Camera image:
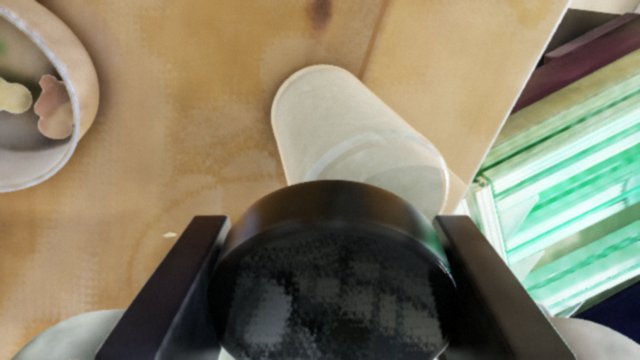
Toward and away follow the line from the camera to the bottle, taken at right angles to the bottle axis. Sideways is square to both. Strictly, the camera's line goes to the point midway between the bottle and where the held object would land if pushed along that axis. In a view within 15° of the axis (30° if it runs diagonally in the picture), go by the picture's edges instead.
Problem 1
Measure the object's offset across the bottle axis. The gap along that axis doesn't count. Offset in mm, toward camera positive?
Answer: 8.2 mm
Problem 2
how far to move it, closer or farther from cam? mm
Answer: farther, 8.2 mm
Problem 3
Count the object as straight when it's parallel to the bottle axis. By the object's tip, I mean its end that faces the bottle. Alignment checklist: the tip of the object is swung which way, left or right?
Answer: right
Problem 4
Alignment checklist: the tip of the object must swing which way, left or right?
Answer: left
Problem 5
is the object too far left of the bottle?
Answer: yes
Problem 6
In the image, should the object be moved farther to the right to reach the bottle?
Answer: Yes
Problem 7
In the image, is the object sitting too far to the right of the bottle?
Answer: No
